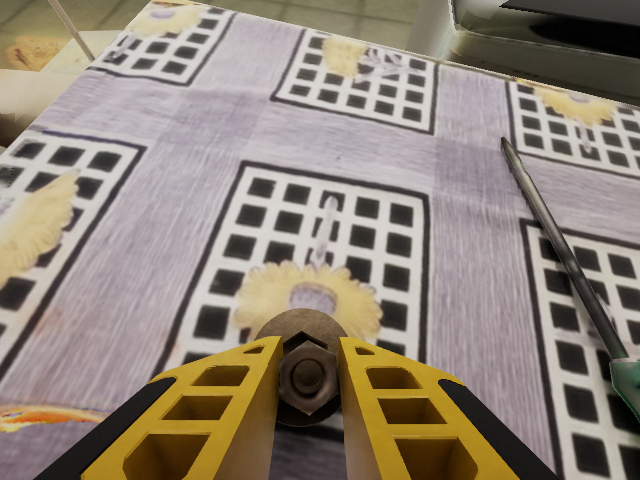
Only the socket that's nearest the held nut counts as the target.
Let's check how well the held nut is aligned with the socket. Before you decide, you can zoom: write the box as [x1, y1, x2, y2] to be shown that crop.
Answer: [230, 290, 380, 440]
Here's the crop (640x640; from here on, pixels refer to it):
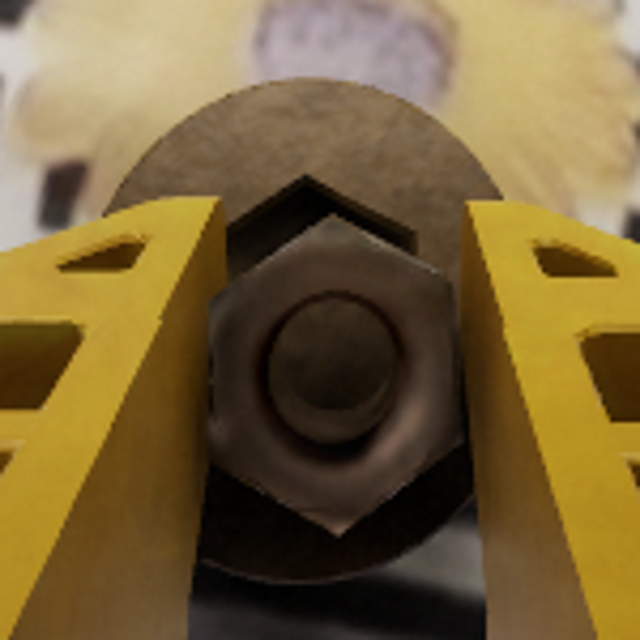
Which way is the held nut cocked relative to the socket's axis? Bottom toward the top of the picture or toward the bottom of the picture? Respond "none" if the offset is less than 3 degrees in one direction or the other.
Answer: up
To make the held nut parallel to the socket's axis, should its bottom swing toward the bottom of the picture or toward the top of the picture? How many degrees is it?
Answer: 7 degrees down
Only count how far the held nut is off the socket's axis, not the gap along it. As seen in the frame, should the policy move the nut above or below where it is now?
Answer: Above
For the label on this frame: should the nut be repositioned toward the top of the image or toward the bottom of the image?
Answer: Top
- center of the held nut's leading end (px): (336, 347)
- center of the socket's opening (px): (307, 308)
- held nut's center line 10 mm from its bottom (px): (333, 366)
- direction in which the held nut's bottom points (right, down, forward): [-0.02, 0.32, 0.95]
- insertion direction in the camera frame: [-0.06, 0.43, 0.90]
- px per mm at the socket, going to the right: 11.6
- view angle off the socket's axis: 1 degree
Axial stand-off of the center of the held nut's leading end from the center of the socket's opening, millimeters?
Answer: Can't tell exactly from nearly end-on: probably 0 to 7 mm. A side view would help.
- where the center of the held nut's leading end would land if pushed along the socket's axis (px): (335, 347)
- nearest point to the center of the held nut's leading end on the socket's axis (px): (307, 308)
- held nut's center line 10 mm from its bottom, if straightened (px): (339, 348)
